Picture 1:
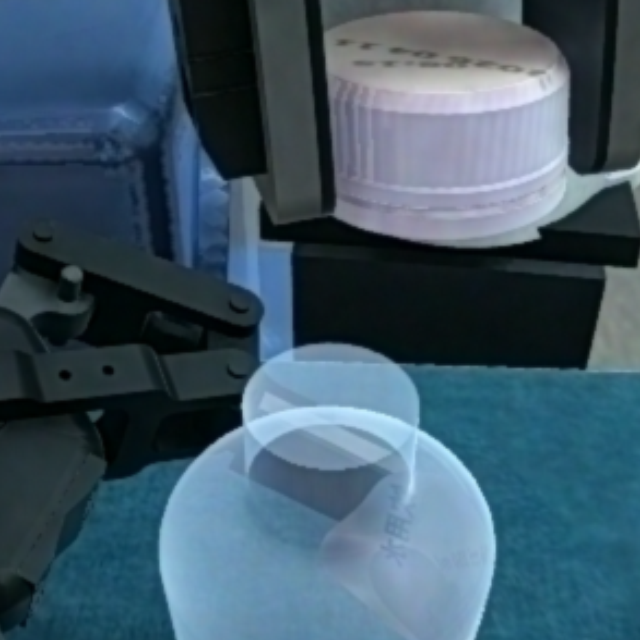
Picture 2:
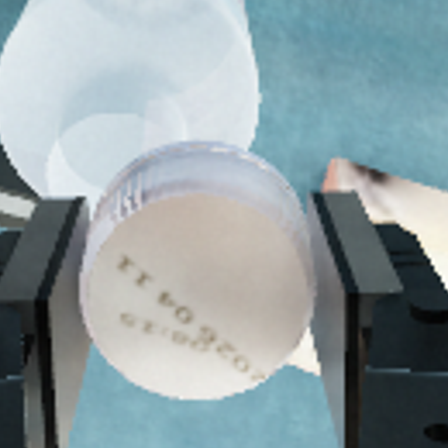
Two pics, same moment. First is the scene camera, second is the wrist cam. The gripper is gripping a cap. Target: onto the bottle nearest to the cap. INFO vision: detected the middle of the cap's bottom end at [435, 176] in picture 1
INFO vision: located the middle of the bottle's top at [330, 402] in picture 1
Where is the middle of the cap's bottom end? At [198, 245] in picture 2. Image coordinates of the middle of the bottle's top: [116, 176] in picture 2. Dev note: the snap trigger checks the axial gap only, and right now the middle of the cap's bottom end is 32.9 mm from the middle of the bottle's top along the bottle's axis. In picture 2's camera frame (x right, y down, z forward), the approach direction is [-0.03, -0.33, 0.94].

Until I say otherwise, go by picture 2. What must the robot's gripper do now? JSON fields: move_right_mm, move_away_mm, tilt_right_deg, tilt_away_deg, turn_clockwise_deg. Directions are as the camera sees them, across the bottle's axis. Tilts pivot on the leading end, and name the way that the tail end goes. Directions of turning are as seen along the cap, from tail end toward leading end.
{"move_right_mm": -14.0, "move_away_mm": 4.9, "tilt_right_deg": 1, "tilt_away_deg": 7, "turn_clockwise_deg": 0}
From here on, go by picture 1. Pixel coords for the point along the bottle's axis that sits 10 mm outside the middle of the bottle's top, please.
[331, 349]
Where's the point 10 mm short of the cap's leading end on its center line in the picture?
[434, 102]
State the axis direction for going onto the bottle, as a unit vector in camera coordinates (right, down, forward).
[0.12, 0.72, 0.68]
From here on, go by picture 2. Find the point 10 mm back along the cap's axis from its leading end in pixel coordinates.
[198, 272]
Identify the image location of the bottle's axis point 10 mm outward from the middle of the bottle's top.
[112, 201]
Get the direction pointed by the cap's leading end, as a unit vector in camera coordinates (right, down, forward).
[-0.01, -0.21, 0.98]
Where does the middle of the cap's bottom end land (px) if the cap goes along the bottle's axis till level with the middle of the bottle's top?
[195, 155]
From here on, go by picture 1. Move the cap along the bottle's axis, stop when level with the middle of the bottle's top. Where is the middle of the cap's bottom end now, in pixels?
[419, 368]
